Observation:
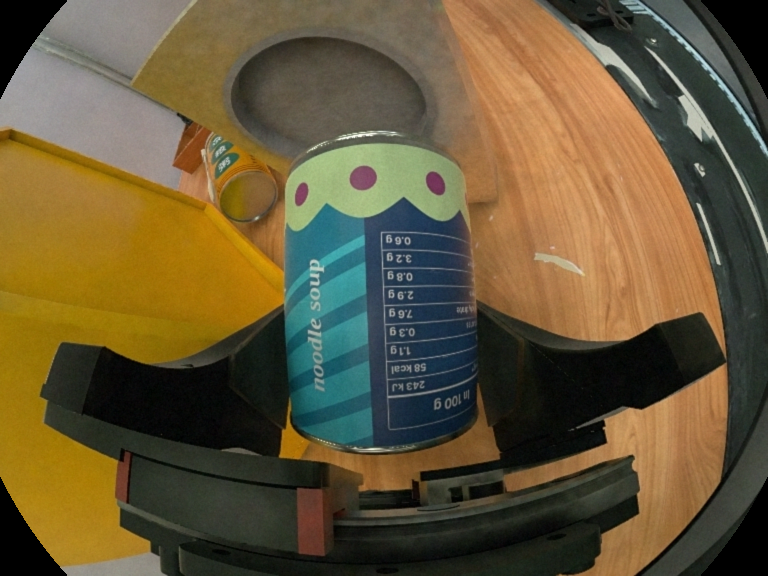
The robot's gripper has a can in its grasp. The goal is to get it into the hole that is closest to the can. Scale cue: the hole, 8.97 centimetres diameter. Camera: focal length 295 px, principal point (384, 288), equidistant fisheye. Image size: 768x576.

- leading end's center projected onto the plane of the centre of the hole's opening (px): (378, 147)
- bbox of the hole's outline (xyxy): [231, 36, 426, 165]

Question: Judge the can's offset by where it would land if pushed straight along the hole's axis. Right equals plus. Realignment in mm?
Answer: -28.0 mm

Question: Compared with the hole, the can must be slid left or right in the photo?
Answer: Left
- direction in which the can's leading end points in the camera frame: [-0.04, -1.00, 0.07]

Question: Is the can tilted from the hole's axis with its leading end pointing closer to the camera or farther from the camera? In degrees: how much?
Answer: 3° closer

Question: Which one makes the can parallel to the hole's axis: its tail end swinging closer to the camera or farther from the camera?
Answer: closer
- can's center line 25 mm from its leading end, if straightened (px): (369, 225)
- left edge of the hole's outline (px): (232, 109)
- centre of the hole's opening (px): (325, 115)
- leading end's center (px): (375, 178)

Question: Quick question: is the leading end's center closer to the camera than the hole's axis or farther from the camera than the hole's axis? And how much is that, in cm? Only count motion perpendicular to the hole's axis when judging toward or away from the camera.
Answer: 1.93 cm farther

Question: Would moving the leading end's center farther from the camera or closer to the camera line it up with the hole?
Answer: closer
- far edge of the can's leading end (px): (363, 206)
